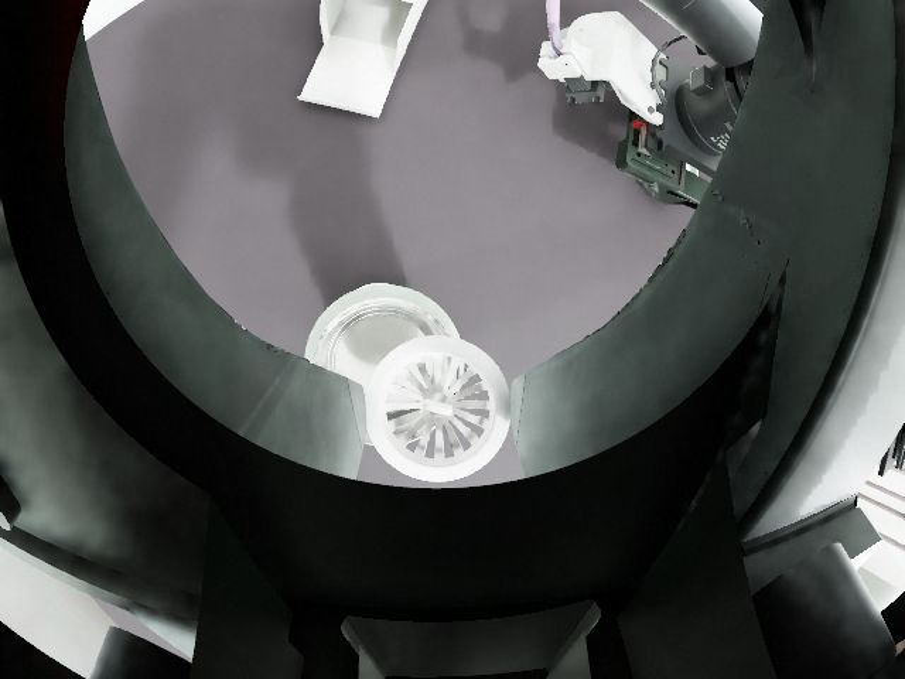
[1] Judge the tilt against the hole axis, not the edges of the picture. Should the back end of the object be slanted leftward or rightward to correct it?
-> It should be slanted rightward.

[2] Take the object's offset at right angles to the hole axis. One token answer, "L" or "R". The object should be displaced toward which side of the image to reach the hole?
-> L

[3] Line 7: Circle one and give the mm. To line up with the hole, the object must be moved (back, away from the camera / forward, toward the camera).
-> Forward, toward the camera, 13 mm

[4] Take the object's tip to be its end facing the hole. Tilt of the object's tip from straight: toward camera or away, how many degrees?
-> Away, 15°

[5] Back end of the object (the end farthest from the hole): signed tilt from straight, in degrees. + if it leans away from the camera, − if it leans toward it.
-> -15°

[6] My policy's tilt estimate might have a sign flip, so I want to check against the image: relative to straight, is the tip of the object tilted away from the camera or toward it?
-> The tip is tilted away from the camera.
